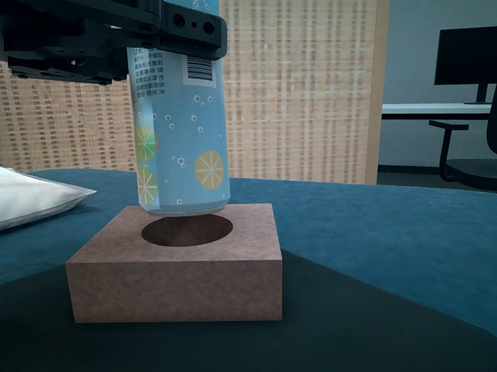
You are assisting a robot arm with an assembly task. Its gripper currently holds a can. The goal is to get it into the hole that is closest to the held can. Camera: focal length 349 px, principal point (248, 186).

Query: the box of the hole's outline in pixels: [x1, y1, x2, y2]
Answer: [141, 213, 233, 247]

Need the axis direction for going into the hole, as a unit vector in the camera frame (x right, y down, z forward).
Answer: [0.02, 0.97, 0.26]

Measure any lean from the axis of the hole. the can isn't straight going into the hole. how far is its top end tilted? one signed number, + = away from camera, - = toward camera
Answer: +10°

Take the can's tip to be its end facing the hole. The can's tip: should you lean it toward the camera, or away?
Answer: away

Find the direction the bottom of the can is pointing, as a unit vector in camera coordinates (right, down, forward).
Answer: [0.04, 1.00, 0.08]

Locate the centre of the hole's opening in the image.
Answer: (188, 228)

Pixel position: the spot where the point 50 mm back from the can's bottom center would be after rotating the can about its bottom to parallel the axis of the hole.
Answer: (180, 130)

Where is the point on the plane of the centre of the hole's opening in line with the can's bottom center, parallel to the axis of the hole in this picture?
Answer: (187, 227)

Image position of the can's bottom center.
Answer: (186, 210)

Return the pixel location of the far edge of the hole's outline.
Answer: (187, 213)
